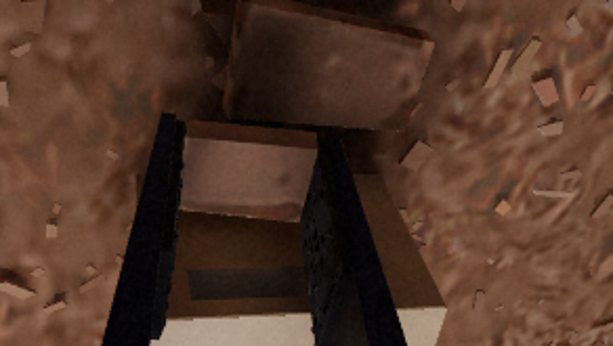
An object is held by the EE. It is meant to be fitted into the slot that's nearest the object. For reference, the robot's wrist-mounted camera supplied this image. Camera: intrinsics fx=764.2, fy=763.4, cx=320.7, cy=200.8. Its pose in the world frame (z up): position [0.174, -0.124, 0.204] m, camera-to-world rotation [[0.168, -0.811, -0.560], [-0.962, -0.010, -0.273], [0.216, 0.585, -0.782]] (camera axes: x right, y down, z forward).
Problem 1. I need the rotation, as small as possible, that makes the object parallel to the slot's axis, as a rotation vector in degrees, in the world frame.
[0, 2, 0]

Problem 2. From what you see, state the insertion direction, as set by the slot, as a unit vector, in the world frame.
[-1.00, -0.02, 0.00]

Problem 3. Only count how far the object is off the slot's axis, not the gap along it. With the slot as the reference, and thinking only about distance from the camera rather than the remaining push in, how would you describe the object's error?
Further from the camera than the target

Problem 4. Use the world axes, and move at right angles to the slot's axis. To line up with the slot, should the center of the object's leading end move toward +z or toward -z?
+z

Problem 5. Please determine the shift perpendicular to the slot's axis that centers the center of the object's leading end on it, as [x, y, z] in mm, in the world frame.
[0.1, -6.0, 9.5]

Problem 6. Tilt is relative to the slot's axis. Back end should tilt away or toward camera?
away

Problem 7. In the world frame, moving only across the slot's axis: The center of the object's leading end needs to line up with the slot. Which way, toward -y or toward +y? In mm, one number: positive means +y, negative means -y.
-6

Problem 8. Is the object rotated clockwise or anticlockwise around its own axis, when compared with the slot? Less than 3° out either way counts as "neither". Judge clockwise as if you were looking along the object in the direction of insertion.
clockwise

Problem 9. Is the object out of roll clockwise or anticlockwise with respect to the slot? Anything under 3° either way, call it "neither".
clockwise

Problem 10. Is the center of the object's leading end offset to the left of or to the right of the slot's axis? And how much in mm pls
8 mm left

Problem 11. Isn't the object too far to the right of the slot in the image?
No
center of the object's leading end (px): [238, 208]
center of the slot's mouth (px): [259, 282]
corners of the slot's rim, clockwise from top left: [187, 269], [322, 265], [331, 295], [191, 300]
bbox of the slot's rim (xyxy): [187, 265, 331, 300]
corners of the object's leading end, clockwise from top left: [177, 194], [299, 204], [300, 223], [174, 213]
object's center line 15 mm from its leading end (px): [243, 162]
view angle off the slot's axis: 49°
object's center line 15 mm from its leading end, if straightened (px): [243, 161]
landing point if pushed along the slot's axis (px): [233, 260]
